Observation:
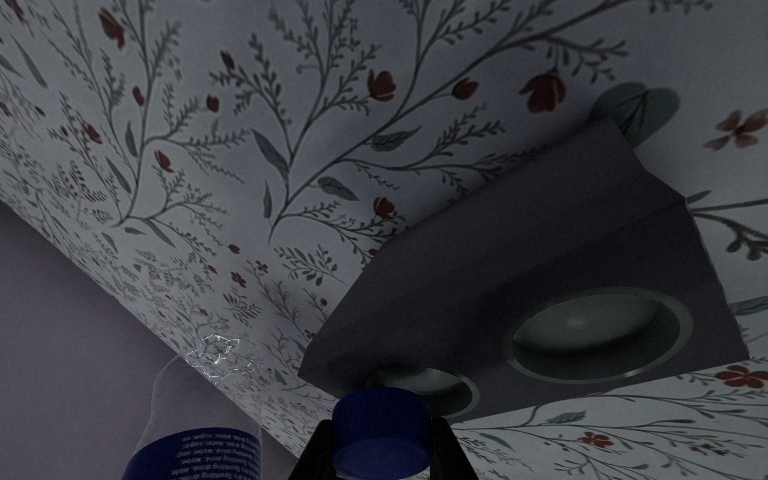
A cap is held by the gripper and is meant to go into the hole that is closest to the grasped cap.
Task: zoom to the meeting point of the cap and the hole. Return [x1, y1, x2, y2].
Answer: [240, 170, 550, 480]
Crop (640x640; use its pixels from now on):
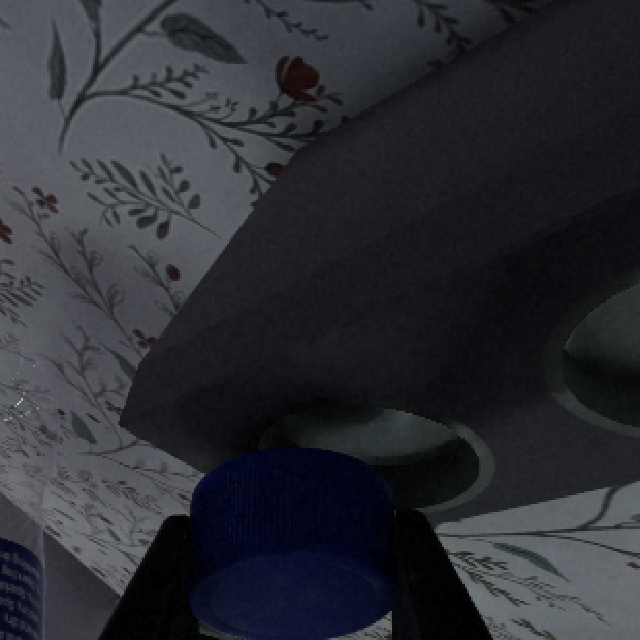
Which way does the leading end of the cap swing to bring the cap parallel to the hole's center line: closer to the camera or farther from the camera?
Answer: closer
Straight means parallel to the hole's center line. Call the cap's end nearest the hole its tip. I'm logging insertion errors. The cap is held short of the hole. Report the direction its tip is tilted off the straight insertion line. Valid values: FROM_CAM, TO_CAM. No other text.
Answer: FROM_CAM
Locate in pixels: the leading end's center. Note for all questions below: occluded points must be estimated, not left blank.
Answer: (291, 504)
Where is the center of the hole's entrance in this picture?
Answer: (366, 463)
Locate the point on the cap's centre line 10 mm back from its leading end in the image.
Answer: (293, 581)
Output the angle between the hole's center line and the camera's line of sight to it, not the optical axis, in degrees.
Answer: 66°
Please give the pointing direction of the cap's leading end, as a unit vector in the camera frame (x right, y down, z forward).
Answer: [-0.03, -0.53, 0.85]
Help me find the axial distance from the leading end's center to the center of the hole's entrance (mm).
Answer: 7 mm
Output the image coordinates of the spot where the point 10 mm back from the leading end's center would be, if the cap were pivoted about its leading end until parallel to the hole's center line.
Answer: (283, 583)
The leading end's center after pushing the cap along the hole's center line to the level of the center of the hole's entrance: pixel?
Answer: (297, 456)
